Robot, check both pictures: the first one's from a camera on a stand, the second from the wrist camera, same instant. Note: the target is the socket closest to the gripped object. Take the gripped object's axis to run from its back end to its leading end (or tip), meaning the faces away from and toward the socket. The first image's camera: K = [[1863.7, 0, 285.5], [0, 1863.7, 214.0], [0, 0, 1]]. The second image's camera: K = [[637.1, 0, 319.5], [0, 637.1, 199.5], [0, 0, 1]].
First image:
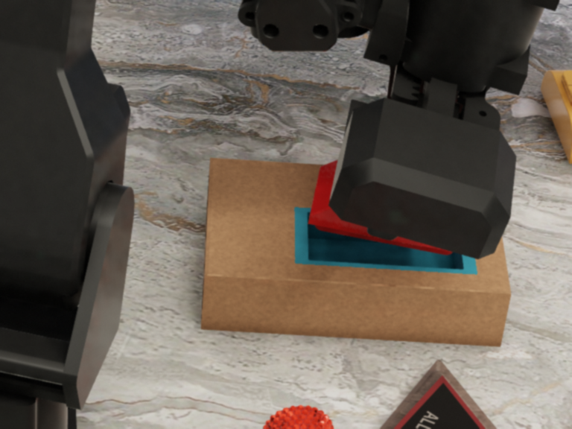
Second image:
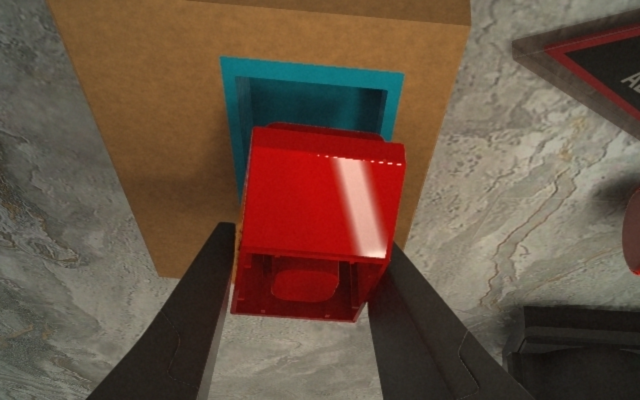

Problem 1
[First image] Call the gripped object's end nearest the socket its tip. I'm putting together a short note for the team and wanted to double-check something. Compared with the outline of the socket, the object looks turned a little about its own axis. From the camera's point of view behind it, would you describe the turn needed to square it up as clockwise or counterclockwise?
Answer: Counterclockwise
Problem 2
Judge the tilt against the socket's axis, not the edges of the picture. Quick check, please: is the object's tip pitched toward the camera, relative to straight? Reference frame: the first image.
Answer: No
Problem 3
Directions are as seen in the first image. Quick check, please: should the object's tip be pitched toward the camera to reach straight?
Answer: Yes
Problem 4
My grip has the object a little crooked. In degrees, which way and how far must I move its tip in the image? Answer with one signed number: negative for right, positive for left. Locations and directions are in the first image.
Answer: -3°
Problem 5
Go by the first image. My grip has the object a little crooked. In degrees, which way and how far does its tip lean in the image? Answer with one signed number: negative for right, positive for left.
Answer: 3°
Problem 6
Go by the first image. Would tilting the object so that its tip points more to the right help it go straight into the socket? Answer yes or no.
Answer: yes
